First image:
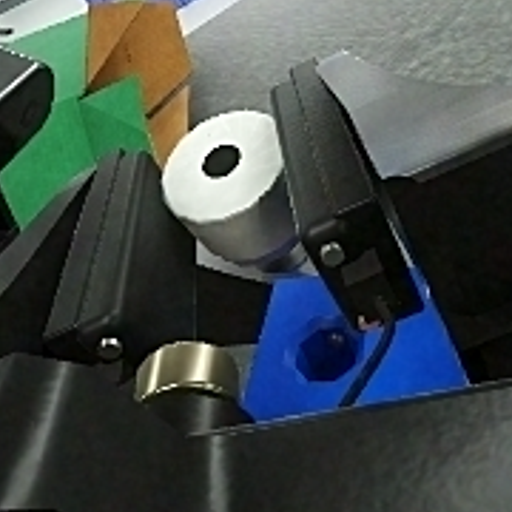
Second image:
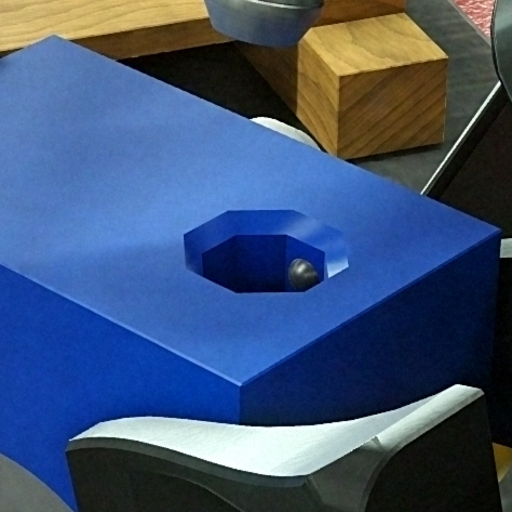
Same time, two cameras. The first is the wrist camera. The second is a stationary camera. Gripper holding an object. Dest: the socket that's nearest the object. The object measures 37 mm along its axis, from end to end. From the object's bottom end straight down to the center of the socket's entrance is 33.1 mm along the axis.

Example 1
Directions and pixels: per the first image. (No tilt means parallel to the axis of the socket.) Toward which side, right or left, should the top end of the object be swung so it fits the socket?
right
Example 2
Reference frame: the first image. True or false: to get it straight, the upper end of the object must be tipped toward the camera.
False
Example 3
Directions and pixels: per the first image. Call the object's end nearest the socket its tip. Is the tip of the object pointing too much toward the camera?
No
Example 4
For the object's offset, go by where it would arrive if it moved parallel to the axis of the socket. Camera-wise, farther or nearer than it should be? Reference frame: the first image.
Farther
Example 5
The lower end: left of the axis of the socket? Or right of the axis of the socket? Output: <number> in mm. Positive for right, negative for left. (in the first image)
1.5
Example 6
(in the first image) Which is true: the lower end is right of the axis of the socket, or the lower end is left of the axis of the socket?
Right
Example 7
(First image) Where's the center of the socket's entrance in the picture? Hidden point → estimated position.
(323, 348)
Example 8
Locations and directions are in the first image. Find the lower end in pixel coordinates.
(287, 253)
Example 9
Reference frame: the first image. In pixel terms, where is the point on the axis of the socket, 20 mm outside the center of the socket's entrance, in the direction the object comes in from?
(301, 298)
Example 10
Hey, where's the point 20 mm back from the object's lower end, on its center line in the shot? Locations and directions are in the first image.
(255, 208)
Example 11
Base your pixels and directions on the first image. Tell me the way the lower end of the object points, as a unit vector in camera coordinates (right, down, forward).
[0.32, 0.56, 0.77]
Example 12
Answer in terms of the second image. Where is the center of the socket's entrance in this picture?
(265, 251)
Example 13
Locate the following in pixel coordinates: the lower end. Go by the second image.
(254, 35)
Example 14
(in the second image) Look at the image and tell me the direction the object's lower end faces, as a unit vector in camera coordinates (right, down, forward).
[-0.19, 0.92, 0.34]
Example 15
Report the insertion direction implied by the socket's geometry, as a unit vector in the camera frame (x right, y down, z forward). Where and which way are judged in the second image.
[0.00, 0.83, 0.56]
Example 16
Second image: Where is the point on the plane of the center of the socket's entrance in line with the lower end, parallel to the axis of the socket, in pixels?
(251, 257)
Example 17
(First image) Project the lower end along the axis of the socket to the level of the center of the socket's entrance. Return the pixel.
(326, 340)
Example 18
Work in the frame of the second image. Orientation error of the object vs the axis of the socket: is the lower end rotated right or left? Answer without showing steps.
Left
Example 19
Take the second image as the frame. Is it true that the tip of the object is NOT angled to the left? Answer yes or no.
no
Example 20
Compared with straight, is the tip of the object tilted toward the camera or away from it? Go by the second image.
The tip is tilted 14° toward the camera.
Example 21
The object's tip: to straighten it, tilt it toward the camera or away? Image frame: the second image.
Away, by 14°.
